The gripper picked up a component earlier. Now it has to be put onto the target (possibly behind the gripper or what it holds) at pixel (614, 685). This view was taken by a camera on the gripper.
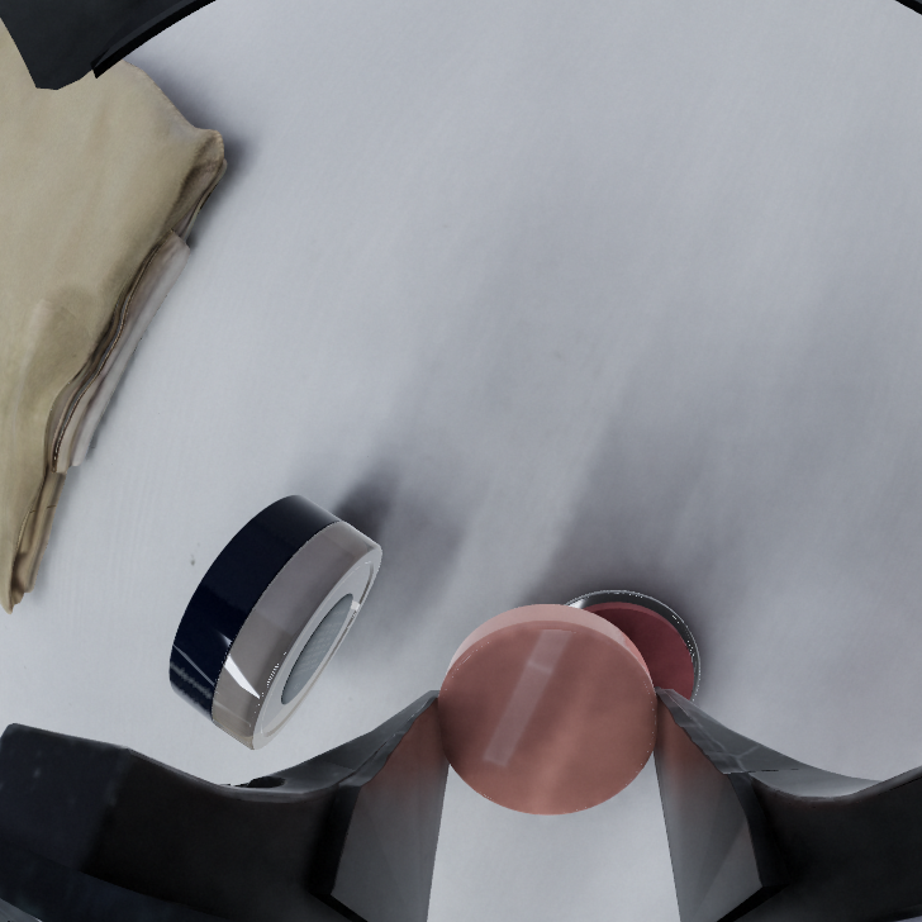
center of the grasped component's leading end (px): (547, 704)
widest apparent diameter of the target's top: 162 px
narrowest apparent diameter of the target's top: 144 px
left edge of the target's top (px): (532, 692)
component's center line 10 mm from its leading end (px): (547, 722)
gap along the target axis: 17.7 mm
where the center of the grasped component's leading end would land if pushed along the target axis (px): (549, 676)

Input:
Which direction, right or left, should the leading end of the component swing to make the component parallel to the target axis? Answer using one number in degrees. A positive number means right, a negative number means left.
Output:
0

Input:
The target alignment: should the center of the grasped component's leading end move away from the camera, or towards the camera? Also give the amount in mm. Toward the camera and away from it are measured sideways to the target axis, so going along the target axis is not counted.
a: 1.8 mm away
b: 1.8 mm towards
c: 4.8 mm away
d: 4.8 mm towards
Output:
c

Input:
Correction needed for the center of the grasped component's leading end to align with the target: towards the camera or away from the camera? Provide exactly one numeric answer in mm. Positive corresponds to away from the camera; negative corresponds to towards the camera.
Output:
4.8

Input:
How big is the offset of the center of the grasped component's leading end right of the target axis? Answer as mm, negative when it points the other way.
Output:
-19.0

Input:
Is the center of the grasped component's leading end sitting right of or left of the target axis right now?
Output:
left
